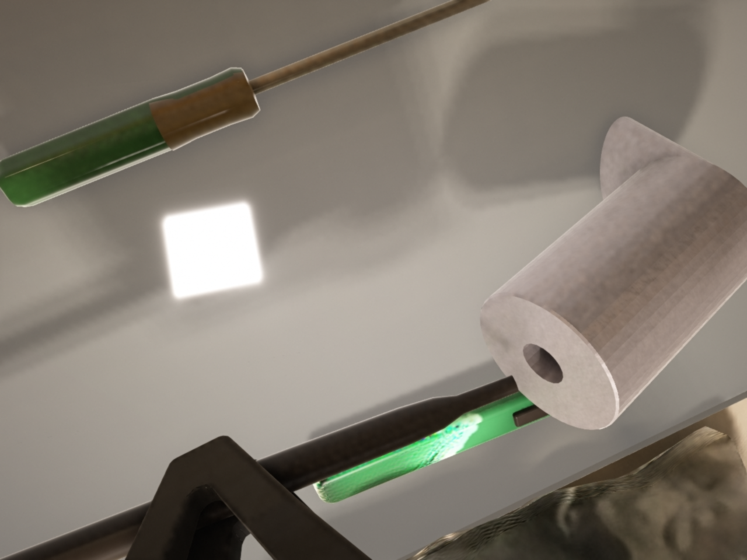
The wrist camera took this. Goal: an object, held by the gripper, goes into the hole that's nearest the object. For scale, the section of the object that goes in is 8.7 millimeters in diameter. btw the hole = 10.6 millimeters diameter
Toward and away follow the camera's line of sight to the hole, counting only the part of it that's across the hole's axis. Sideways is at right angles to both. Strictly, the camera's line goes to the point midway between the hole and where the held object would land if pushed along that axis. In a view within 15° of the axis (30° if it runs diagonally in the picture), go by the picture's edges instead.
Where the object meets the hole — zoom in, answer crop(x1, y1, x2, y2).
crop(410, 300, 620, 510)
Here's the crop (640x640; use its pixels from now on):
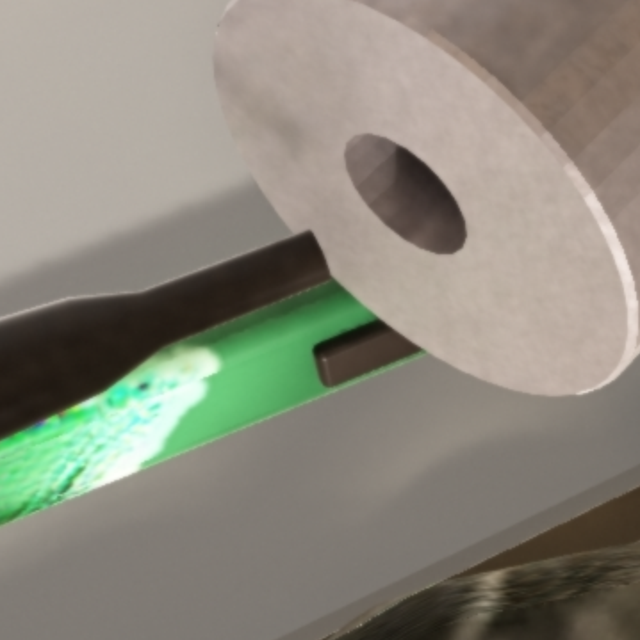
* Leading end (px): [319, 254]
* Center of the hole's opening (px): [404, 194]
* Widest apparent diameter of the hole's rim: 156 px
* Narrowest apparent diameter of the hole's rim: 72 px
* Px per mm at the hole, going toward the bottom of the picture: 14.7
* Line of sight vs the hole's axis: 62°
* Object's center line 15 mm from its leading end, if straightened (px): [177, 388]
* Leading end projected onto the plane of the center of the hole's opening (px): [369, 208]
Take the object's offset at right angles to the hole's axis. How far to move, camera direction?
5.2 mm toward the camera.
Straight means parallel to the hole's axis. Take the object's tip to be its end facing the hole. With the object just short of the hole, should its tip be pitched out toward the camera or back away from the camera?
Back away from the camera
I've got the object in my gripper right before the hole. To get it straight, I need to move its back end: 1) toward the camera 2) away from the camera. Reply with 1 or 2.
1
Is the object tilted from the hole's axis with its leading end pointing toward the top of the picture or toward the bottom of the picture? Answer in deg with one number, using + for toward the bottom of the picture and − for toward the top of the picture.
22
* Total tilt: 27°
